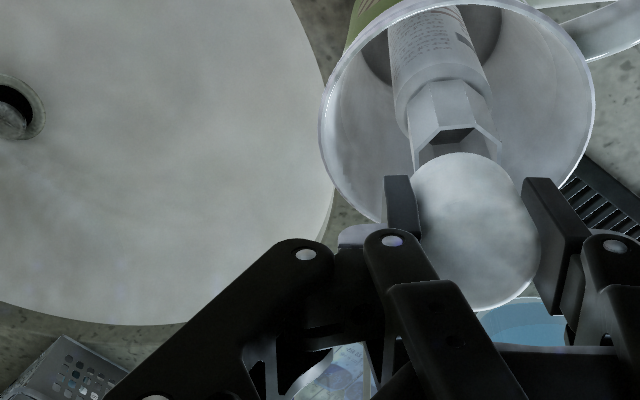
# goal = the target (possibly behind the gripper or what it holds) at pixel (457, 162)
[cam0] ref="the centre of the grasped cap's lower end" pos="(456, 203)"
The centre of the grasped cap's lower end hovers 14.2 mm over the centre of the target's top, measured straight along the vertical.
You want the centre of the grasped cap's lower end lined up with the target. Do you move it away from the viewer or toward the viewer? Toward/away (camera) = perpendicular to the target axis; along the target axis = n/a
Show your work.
Leading end at (456, 203), target at (457, 162)
Gap along the axis ≈ 14.2 mm
Pushed straight on, it lands at (450, 177)
Its miss has a component of 13.7 px away from the viewer
Scale that way ≈ 2.6 px/mm
Offset = 13.7 / 2.6 = 5.3 mm
So: toward

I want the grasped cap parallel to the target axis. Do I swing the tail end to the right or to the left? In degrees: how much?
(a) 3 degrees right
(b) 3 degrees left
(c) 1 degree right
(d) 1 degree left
b

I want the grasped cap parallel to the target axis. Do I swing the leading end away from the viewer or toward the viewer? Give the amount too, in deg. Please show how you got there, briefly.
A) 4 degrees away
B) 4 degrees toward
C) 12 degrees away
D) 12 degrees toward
If it were straight, the grasped cap would be seen about 37° from end-on
It's seen about 25° from end-on
Its tail end leans 37 - 25 = 12° toward the viewer, so its leading end points away from the viewer
So: D

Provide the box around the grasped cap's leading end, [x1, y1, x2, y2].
[400, 151, 514, 252]

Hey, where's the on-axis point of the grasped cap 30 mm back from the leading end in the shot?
(473, 251)

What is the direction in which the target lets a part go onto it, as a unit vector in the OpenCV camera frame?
[0.05, -0.58, 0.81]

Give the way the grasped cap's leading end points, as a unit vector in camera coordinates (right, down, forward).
[0.07, -0.40, 0.91]
